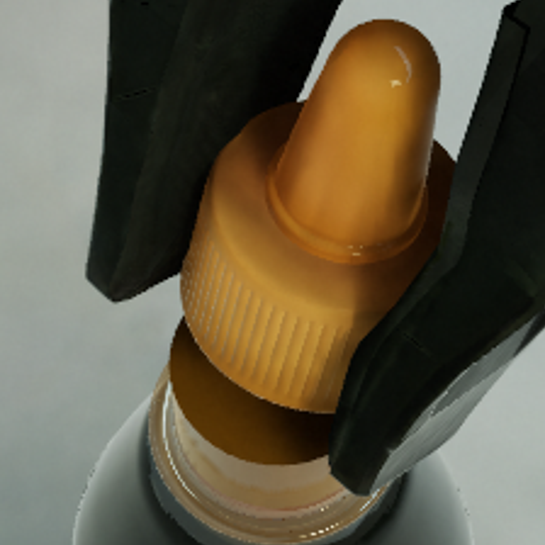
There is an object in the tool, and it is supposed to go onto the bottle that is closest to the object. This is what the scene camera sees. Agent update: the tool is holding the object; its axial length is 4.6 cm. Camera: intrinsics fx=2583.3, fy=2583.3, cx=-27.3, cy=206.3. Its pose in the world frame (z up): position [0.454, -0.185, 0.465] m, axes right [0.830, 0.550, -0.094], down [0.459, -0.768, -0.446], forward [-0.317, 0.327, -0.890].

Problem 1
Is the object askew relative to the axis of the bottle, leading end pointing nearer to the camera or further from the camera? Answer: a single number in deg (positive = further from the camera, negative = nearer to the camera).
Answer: -11
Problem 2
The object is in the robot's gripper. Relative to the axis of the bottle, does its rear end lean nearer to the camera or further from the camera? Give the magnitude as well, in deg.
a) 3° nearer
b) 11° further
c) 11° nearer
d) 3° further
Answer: b
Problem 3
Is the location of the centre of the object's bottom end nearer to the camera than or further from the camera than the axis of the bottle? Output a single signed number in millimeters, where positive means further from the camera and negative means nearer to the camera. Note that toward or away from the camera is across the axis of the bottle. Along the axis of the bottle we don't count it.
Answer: 5.5
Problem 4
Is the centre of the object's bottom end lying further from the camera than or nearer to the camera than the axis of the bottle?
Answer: Further
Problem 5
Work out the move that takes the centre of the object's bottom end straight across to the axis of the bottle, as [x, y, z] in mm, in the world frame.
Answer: [-0.7, -6.6, 0.0]
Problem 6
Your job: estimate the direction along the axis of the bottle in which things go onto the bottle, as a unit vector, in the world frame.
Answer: [0.00, 0.00, -1.00]
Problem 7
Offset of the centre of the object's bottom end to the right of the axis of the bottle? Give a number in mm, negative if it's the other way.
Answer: 3.7
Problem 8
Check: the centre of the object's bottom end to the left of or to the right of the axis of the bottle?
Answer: Right
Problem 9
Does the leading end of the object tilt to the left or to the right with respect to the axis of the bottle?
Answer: Left
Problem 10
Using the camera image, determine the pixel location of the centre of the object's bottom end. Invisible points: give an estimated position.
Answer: (312, 300)
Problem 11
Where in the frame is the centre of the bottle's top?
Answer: (277, 364)
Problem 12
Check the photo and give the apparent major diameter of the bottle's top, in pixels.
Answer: 219 px
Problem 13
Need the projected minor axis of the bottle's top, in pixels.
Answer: 198 px
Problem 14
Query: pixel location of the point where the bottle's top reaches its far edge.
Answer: (281, 265)
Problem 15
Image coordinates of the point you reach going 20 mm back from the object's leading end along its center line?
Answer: (345, 197)
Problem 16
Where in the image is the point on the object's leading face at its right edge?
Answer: (446, 318)
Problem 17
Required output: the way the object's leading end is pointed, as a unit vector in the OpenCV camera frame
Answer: [-0.07, 0.59, 0.80]
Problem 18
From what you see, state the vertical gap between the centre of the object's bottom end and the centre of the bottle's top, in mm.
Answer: 6.2 mm
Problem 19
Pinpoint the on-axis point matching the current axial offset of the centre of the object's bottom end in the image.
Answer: (277, 342)
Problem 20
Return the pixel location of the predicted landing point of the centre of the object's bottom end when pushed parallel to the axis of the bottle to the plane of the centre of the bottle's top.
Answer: (311, 322)
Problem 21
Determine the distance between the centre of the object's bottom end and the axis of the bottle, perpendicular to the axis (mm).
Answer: 6.6 mm
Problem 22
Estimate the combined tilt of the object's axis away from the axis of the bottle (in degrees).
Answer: 14°
